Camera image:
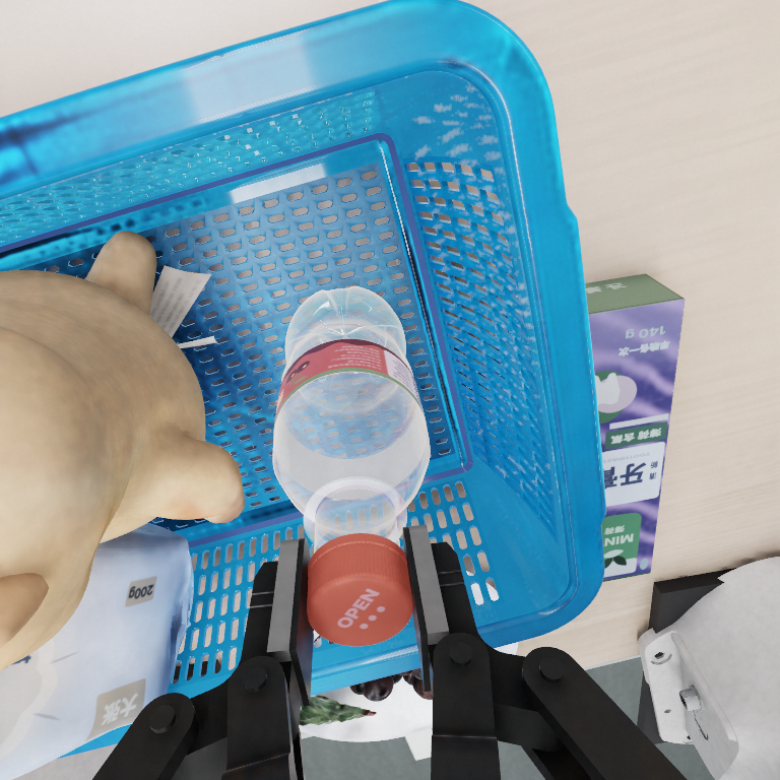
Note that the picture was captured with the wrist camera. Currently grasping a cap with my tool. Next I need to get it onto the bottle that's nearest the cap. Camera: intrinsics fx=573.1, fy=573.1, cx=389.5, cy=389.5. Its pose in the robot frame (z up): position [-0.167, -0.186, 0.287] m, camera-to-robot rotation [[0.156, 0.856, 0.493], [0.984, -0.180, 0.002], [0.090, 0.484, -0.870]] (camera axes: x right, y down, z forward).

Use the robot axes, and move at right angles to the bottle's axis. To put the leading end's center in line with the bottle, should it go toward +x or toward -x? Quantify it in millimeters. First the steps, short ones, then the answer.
Move to the right ≈ 0.0 mm, along [0.14, 0.99, 0.00]
Move further from the camera ≈ -3.5 mm, along [0.99, -0.14, 0.00]
x: 0.0 × 0.14 + -3.5 × 0.99 = -3.5 mm
Answer: 3.5 mm -x
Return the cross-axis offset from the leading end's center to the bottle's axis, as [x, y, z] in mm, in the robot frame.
[-3.4, 0.5, 0.0]
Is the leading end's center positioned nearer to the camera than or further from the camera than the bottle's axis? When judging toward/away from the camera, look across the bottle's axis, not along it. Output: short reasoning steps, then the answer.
Leading end at (358, 570), bottle at (355, 520)
Gap along the axis ≈ 16.9 mm
Pushed straight on, it lands at (356, 529)
Its miss has a component of 8.5 px further from the camera
Scale that way ≈ 2.46 px/mm
Offset = 8.5 / 2.46 = 3.5 mm
Answer: further
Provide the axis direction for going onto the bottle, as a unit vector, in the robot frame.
[0.00, 0.00, -1.00]
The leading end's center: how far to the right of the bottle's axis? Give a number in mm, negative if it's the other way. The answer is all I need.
0.0
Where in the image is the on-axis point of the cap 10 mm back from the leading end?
(359, 599)
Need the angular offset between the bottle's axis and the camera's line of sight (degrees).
42
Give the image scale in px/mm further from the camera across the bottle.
2.5
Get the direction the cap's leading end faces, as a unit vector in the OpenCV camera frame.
[-0.08, -0.49, 0.87]
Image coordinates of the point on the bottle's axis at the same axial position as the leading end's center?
(358, 561)
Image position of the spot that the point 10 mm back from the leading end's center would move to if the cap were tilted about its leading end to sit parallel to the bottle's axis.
(360, 598)
